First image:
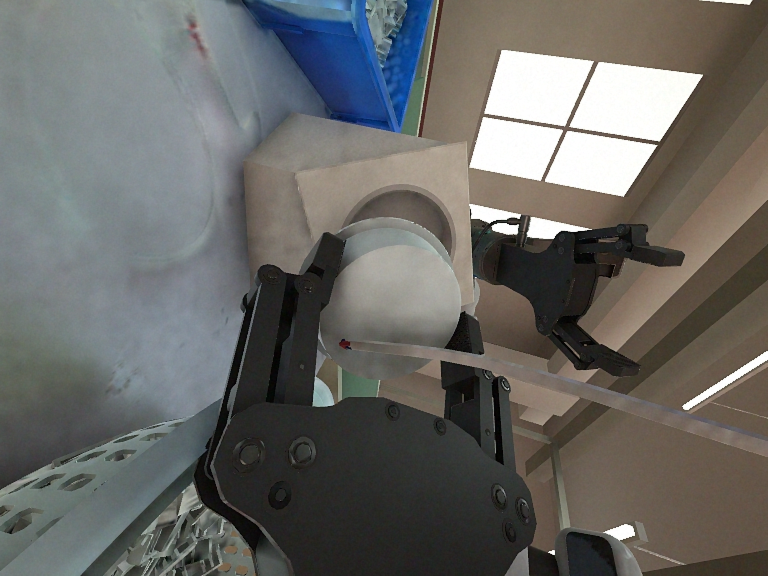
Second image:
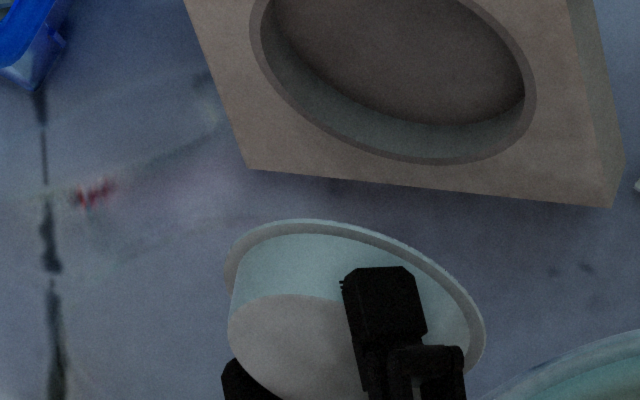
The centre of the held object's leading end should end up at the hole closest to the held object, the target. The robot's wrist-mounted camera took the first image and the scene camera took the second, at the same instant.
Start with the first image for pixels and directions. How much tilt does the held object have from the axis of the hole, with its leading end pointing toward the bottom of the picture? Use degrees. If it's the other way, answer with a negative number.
-0.7

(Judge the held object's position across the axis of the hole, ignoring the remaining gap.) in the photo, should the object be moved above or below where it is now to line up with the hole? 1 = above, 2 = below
1

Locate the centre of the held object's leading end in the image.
(381, 298)

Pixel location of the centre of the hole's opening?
(400, 250)

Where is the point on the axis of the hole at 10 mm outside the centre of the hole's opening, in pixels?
(405, 254)

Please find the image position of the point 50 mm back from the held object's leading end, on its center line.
(425, 361)

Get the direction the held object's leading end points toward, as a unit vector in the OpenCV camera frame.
[-0.28, -0.35, 0.89]

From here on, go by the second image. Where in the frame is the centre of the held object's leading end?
(355, 302)

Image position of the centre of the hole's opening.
(391, 66)

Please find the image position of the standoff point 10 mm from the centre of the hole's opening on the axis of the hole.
(379, 93)

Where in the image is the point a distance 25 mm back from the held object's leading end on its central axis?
(326, 377)

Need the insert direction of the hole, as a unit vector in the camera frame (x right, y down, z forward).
[0.32, -0.76, 0.57]

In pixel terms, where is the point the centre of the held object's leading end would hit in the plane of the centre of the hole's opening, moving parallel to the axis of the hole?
(418, 140)

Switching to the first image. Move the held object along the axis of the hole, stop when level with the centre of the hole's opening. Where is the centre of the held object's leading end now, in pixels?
(355, 264)
